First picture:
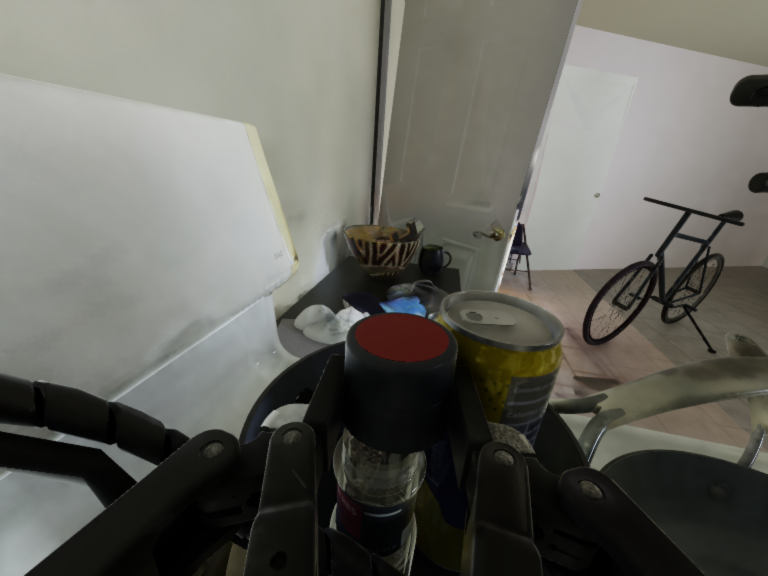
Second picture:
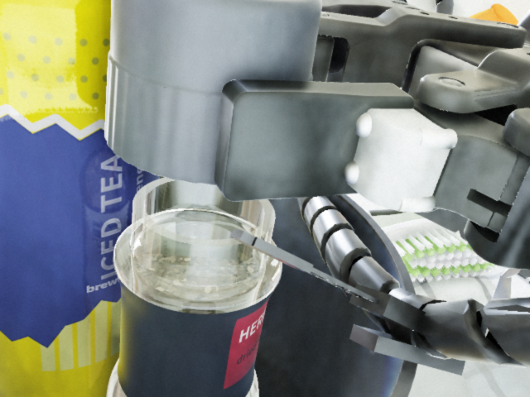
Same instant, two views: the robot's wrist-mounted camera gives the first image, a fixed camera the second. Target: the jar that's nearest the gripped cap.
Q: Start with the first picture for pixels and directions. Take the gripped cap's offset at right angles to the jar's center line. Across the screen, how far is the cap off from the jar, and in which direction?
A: 4.3 mm to the right
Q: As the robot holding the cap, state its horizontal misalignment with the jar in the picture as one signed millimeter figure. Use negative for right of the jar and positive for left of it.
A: -4.3 mm
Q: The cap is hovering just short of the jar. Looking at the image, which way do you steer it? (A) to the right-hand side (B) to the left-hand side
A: B
